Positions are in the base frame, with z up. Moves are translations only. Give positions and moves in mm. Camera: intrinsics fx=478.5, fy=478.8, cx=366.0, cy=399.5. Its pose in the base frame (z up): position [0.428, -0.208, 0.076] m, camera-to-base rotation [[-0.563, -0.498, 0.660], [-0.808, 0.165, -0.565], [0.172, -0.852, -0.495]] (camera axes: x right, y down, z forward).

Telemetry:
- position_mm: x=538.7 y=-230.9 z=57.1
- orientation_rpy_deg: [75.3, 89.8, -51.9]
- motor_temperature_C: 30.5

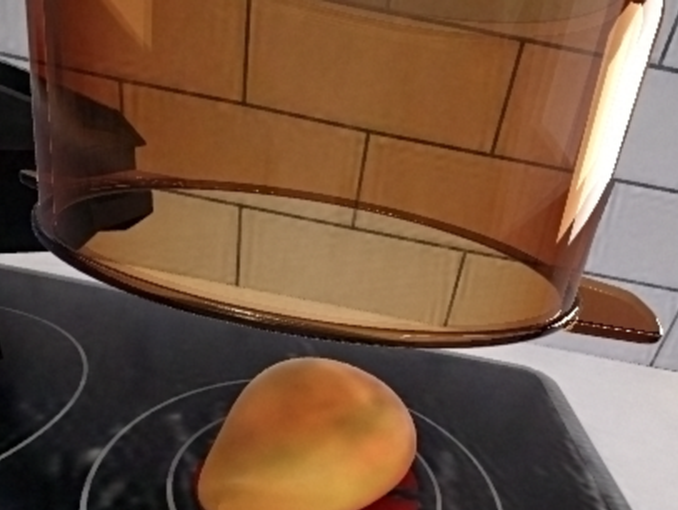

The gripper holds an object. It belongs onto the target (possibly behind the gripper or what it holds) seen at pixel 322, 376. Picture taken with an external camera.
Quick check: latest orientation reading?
[75.3, 89.8, -51.9]
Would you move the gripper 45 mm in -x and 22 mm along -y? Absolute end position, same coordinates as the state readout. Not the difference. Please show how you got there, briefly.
Now at x=538.7 y=-230.9 z=57.1
Move by x=-45.0 y=-22.0 z=0.0
x: 538.7 - 45.0 = 493.7
y: -230.9 - 22.0 = -252.9
z: 57.1 + 0.0 = 57.1
Answer: x=493.7 y=-252.9 z=57.1
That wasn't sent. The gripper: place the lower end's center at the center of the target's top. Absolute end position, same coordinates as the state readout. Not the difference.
x=537.7 y=-233.2 z=30.6
